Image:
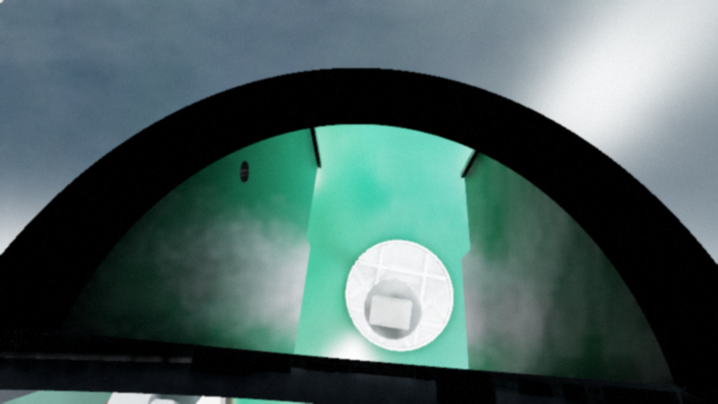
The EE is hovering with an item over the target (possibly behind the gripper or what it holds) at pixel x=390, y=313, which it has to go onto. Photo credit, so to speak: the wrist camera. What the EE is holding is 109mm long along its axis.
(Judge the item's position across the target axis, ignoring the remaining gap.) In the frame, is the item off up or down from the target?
up
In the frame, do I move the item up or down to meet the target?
down
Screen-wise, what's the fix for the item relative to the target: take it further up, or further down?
Take it further down on the screen.
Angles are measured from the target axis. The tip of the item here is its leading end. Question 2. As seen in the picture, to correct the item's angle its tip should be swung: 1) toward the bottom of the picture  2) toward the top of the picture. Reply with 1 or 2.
2
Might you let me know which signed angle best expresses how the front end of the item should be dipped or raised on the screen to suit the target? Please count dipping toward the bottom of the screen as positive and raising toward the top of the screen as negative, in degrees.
-15°
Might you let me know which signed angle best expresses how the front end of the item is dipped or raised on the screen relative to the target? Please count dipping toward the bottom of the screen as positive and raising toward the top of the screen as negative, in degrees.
+15°
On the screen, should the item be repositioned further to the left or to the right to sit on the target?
It should be repositioned further to the right.
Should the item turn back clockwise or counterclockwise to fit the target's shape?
clockwise
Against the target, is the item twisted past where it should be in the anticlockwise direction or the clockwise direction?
anticlockwise
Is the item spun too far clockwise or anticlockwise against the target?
anticlockwise
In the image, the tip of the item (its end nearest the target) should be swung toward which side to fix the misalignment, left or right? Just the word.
right
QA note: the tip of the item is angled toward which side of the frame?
Left
